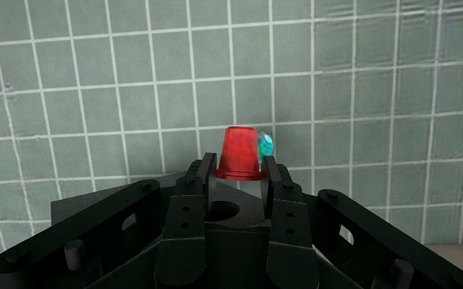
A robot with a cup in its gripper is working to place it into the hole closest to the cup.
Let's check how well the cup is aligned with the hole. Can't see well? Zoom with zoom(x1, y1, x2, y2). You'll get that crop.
zoom(170, 90, 330, 250)
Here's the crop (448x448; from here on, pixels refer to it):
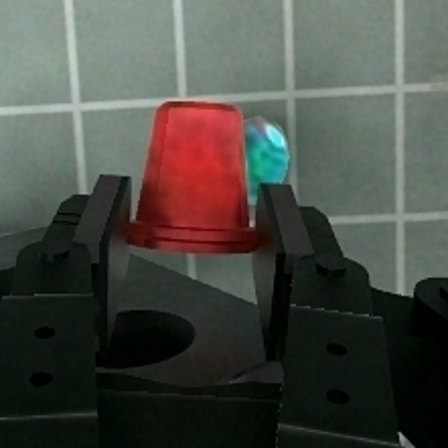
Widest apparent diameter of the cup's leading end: 134 px
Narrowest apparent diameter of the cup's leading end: 15 px
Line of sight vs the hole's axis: 65.7 degrees
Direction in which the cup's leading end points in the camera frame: [-0.06, 1.00, -0.02]
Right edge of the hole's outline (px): (195, 331)

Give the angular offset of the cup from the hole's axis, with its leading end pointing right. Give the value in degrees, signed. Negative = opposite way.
-7.2
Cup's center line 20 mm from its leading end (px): (196, 155)

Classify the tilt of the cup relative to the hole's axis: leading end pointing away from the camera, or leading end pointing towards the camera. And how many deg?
10.8 degrees towards
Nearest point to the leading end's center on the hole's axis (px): (122, 247)
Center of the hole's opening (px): (128, 336)

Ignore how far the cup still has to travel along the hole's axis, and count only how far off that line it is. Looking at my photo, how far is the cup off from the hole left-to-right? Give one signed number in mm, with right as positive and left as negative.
+15 mm
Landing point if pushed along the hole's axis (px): (196, 334)
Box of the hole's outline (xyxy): [61, 309, 195, 368]
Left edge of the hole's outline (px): (61, 341)
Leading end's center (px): (191, 244)
